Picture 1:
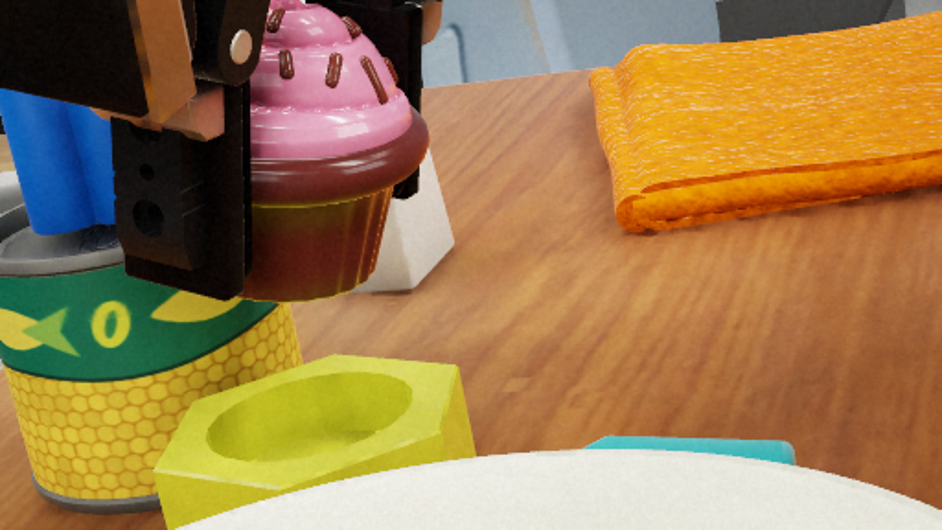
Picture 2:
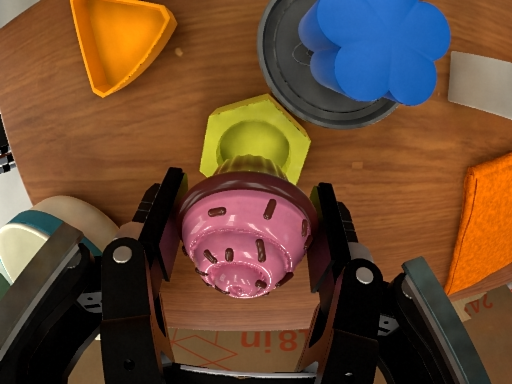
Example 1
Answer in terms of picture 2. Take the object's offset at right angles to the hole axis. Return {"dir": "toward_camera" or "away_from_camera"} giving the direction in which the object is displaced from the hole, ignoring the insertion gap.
{"dir": "away_from_camera"}
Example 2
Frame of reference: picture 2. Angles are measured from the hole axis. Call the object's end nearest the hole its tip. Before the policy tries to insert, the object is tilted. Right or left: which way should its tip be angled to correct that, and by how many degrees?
Right, 2 degrees
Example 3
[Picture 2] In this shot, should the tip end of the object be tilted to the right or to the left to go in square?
It should be tilted to the right.
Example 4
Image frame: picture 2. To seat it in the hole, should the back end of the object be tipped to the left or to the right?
left
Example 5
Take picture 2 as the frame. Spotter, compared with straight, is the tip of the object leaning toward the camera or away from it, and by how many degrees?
Toward the camera, 13°
